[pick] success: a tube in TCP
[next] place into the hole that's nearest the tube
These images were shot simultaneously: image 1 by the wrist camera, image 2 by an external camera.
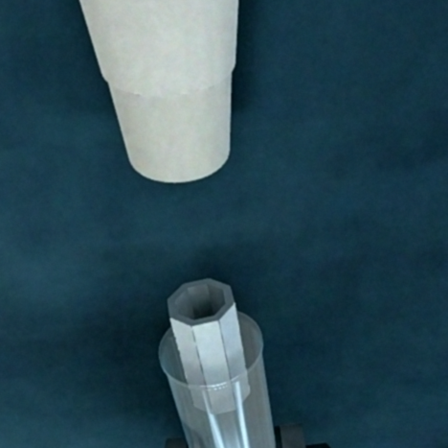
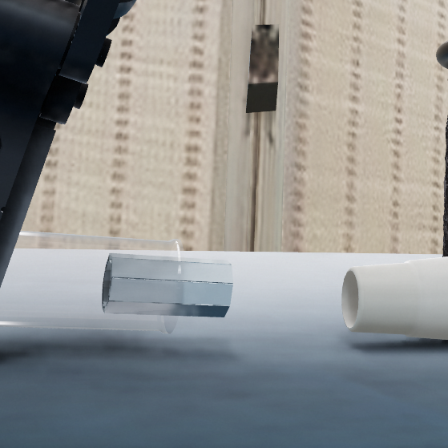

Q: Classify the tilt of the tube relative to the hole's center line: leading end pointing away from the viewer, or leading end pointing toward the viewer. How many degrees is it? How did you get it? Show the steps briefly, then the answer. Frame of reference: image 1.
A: Leading end at (200, 301)
30 mm back along its center line: (224, 407)
If it were straight, that would be at (212, 401)
The difference has a component of 7.9 px toward the viewer
At about 4.01 px/mm, that's 7.9 / 4.01 = 2.0 mm
Its back end leans asin(2.0 / 30) = 4° that way, so its leading end points away from the viewer
Final answer: 4° away
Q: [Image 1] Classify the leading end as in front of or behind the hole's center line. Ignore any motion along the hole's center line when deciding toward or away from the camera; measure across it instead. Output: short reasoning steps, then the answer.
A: Image 1: leading end at (200, 301), hole at (180, 155)
Image 2: leading end at (225, 288), hole at (350, 299)
Let g be the gap along the axis, d the offset away from image 1's camera, and s the offset to the right in image 1
s ≈ 0.5 mm
In image 1 it looks 25.3 mm out along the axis: 0.84 g - 0.54 d = 25.3
In image 2 it looks -2.5 mm across the axis (down is positive): 0.98 d + 0.18 s = -2.5
Solving: g = 28.4 mm, d = -2.6 mm
Final answer: In front
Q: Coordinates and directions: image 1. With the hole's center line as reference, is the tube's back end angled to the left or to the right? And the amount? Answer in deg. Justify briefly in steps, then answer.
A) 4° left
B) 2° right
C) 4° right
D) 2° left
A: Leading end at (200, 301)
30 mm back along its center line: (224, 407)
If it were straight, that would be at (212, 401)
The difference has a component of 11.1 px to the right
At about 4.84 px/mm, that's 11.1 / 4.84 = 2.3 mm
Its back end leans asin(2.3 / 30) = 4° that way, so its leading end points to the left
Final answer: C
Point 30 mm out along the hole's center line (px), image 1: (197, 297)
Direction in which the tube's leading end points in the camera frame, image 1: [-0.09, -0.75, -0.65]
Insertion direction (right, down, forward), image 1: [0.00, -0.72, -0.69]
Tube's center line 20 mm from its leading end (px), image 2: (129, 283)
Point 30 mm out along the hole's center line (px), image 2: (216, 300)
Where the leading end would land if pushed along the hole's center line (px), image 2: (351, 287)
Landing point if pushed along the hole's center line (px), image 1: (184, 165)
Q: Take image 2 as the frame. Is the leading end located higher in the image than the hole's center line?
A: Yes
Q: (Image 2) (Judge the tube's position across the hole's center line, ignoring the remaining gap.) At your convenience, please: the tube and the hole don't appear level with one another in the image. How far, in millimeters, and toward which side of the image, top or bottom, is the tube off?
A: Toward the top, 2.5 mm
